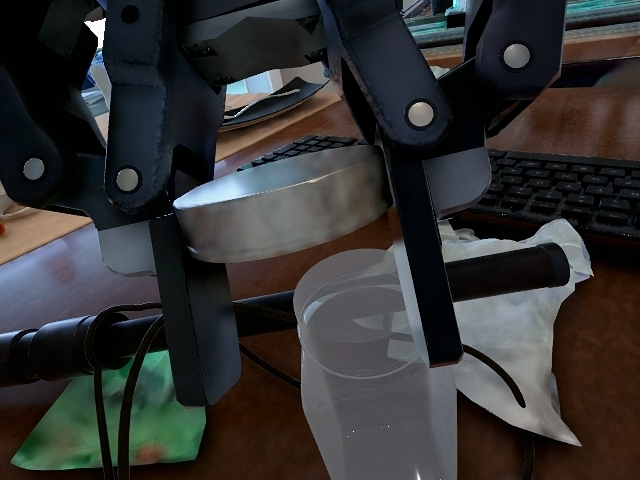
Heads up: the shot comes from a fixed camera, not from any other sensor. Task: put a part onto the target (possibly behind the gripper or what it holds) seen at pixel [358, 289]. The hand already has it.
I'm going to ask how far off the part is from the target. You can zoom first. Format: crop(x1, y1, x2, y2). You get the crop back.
crop(120, 100, 480, 460)
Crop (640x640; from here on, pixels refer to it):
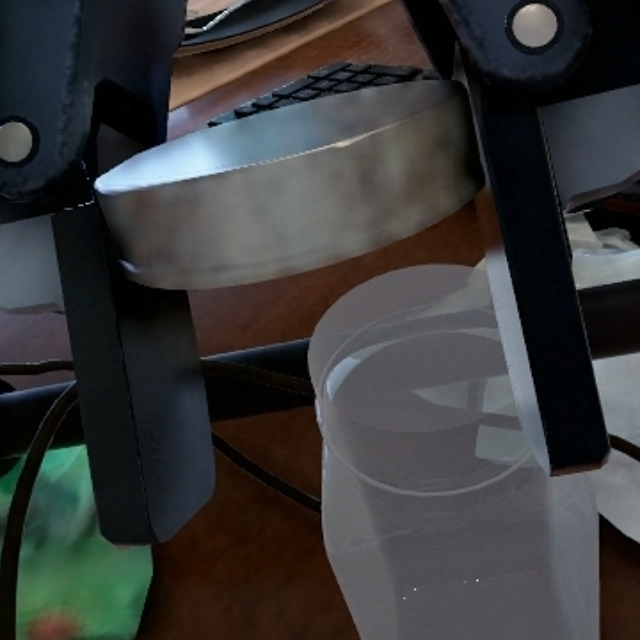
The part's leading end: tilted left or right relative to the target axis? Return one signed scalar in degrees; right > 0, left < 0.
2
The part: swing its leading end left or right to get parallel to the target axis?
Left
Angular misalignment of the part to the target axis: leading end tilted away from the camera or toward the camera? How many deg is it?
Toward, 15 degrees
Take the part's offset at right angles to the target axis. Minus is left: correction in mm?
12 mm
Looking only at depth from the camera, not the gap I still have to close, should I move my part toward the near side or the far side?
Toward the far side.
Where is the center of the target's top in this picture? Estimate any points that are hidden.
[424, 336]
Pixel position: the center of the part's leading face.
[306, 209]
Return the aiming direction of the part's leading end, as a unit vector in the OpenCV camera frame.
[0.23, 0.92, 0.32]
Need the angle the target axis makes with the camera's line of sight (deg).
47 degrees
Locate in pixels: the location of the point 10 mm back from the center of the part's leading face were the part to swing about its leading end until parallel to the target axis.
[287, 135]
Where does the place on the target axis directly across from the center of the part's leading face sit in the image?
[398, 173]
